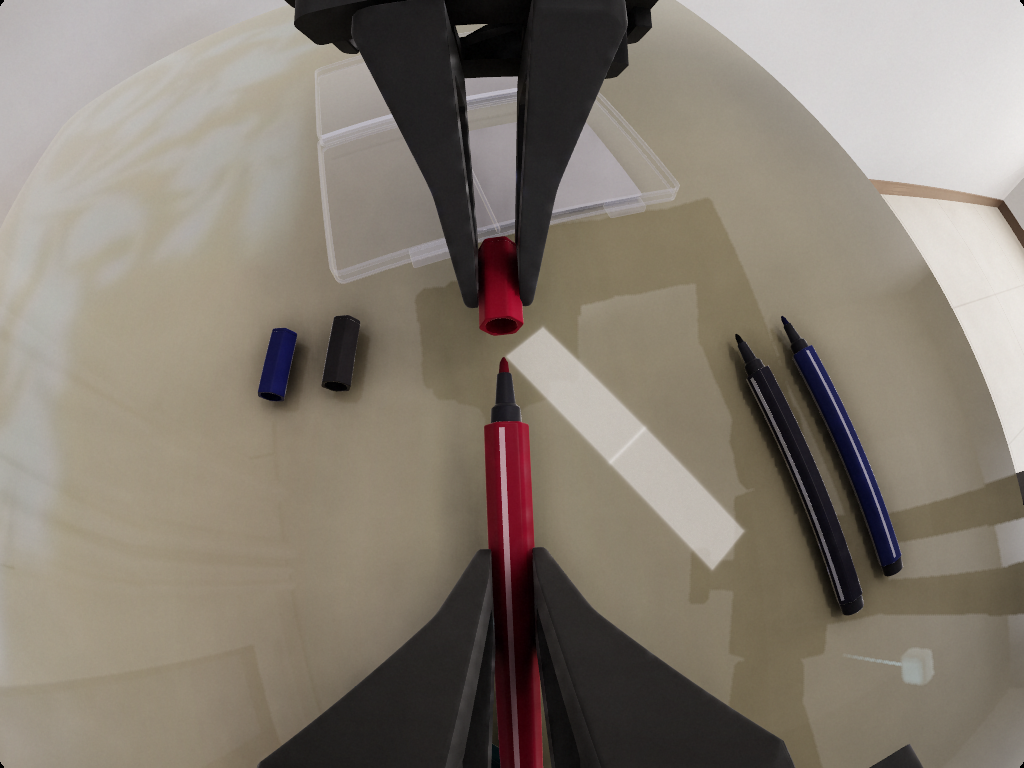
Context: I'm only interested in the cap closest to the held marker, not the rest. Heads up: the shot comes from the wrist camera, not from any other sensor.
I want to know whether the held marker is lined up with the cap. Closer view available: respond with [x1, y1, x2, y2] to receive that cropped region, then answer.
[380, 280, 590, 490]
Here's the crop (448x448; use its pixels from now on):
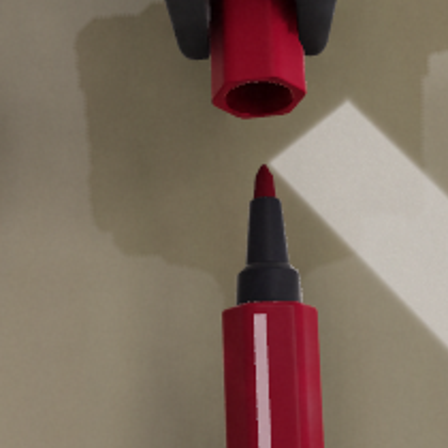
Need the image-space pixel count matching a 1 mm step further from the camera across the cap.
3.9
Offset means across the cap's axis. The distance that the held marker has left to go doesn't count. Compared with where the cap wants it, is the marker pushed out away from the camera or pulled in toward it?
Pushed out
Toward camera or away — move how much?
2.5 mm toward the camera.
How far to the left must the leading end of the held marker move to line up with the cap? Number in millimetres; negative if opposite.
0.2
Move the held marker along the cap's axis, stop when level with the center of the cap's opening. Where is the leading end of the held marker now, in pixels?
(261, 108)
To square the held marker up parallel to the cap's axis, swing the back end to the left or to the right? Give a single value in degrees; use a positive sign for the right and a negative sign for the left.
0
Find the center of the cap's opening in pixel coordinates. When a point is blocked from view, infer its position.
(258, 99)
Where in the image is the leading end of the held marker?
(263, 164)
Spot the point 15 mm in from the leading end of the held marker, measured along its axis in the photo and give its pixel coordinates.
(268, 287)
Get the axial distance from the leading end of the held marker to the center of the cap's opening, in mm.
7.6
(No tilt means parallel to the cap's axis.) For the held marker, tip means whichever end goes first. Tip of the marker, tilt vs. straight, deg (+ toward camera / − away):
6°
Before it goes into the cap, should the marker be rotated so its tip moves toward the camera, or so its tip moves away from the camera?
It should be rotated so its tip moves away from the camera.
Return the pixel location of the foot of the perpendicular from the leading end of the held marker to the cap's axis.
(261, 155)
